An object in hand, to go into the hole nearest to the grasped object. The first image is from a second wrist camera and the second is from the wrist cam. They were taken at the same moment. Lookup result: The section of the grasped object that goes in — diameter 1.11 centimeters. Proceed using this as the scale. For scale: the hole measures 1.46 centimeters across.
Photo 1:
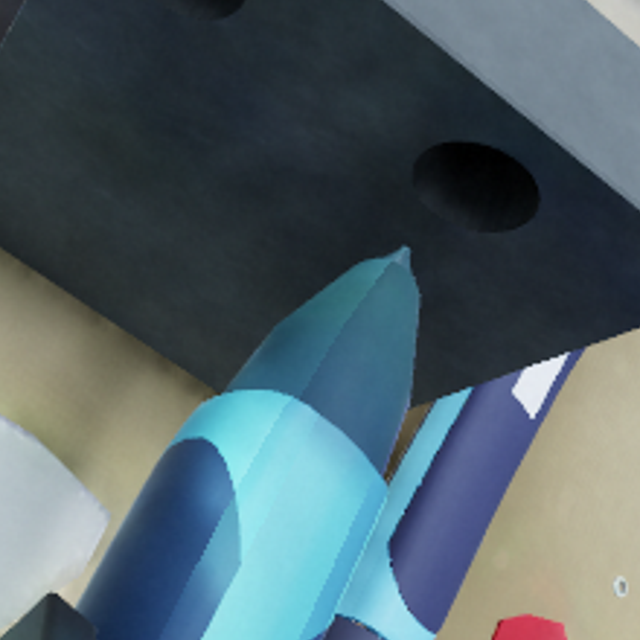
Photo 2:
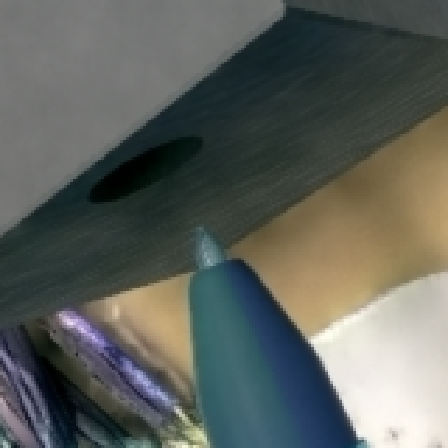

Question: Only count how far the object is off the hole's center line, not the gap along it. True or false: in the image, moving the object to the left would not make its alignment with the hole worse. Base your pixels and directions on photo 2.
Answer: True
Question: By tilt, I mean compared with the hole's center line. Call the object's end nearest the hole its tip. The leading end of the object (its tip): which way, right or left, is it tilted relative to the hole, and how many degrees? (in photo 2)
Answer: Right, 10°
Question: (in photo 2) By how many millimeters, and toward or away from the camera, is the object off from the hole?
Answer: 6.8 mm away from the camera.
